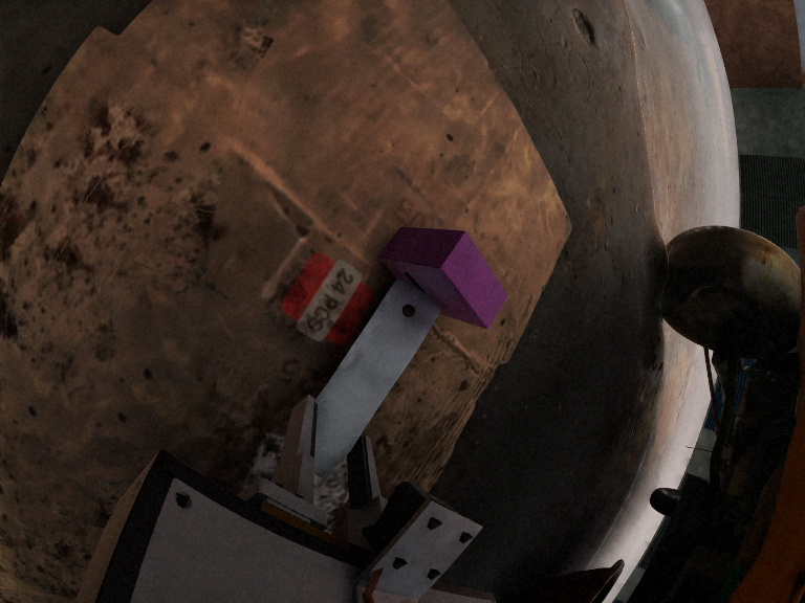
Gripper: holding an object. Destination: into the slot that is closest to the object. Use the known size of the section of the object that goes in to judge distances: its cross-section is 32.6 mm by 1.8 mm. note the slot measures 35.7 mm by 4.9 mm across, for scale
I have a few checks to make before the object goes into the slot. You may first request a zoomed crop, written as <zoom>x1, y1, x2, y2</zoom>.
<zoom>270, 200, 550, 480</zoom>
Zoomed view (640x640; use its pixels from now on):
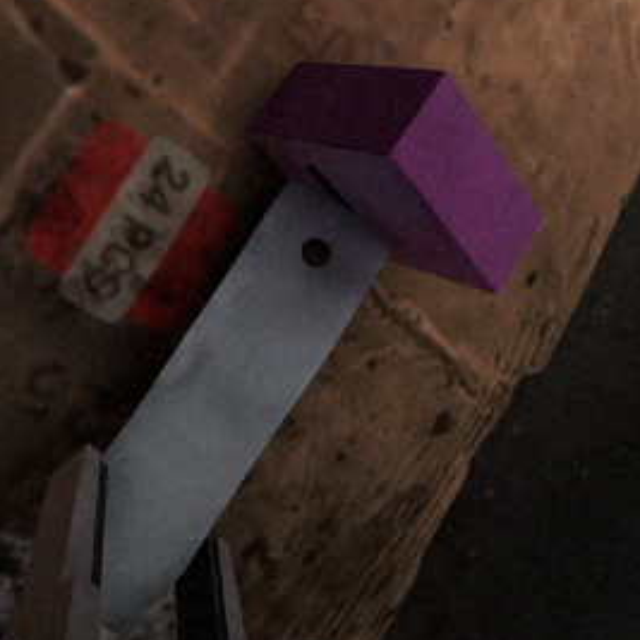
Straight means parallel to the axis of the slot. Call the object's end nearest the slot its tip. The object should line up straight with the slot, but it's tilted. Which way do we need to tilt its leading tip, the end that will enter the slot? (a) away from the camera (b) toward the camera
b
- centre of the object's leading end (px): [347, 208]
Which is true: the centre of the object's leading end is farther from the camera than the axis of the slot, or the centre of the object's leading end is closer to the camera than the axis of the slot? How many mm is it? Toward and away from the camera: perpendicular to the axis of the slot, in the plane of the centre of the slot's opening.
closer, 2 mm
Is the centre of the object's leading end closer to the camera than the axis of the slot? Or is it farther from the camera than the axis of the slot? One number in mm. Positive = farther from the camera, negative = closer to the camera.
-2
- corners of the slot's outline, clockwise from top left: [303, 163], [315, 166], [386, 247], [374, 243]
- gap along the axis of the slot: 1 mm
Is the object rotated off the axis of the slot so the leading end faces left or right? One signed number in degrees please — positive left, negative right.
1
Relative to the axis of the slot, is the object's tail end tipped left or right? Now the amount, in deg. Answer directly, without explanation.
right, 1°
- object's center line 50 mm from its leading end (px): [241, 367]
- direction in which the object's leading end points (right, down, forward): [0.53, -0.78, 0.33]
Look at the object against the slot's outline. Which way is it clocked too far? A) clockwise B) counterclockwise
B
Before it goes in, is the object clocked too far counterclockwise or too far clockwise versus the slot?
counterclockwise
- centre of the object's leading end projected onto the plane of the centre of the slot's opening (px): [349, 205]
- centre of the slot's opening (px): [346, 207]
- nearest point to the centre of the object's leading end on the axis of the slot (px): [344, 210]
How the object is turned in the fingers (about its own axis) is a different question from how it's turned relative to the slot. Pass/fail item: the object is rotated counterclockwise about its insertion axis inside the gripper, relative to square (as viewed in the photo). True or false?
True
